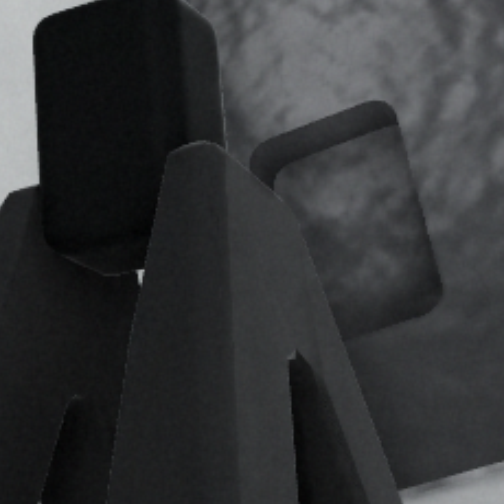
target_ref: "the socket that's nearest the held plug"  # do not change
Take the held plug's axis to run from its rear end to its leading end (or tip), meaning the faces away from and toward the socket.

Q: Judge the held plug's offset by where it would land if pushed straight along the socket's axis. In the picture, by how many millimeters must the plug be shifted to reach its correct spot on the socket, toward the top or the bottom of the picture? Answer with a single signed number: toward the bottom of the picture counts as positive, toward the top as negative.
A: -4.0 mm
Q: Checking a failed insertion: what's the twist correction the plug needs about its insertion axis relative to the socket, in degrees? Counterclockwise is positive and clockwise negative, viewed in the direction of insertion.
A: 8°
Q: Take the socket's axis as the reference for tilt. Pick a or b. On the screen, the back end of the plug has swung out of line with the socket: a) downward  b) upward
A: a
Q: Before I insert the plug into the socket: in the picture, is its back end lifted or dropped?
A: Dropped
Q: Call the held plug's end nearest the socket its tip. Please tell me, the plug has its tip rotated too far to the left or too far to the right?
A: Too far to the right.
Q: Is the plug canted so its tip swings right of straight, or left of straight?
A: Right
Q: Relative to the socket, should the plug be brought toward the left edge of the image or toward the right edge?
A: It should be brought toward the right edge.
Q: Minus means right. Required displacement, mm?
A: -3.7 mm
